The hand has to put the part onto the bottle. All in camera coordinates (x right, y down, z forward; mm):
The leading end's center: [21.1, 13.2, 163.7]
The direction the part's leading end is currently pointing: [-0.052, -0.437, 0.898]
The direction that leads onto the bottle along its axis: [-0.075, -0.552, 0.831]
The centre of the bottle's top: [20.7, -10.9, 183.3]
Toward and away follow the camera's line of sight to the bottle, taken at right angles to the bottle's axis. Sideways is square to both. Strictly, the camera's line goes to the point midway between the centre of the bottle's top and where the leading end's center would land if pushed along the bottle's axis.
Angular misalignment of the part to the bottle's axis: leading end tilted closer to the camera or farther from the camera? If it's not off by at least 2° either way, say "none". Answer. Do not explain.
farther

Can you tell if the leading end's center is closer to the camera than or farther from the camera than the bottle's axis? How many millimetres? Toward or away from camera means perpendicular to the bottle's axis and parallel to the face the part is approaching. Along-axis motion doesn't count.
farther, 8.2 mm

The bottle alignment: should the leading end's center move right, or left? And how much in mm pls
right, 4.6 mm
